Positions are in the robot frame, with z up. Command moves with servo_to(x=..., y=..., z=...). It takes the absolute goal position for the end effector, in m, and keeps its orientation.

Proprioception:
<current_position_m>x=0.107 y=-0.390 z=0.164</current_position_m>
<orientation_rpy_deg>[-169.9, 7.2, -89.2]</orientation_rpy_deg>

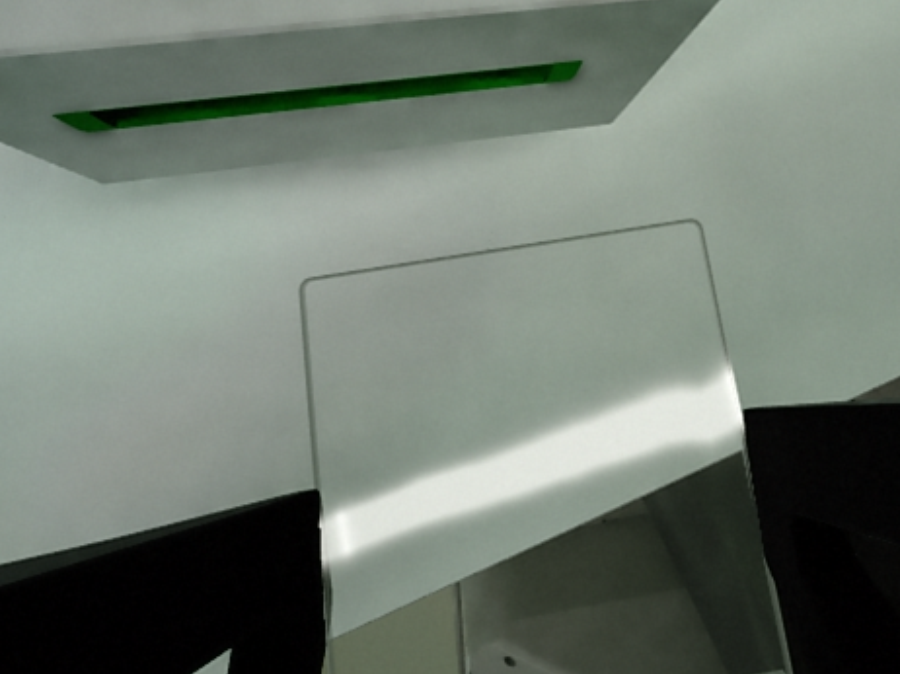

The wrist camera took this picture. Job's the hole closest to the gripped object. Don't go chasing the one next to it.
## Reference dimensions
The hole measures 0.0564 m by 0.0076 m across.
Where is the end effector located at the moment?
x=0.107 y=-0.390 z=0.164

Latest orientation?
[-169.9, 7.2, -89.2]
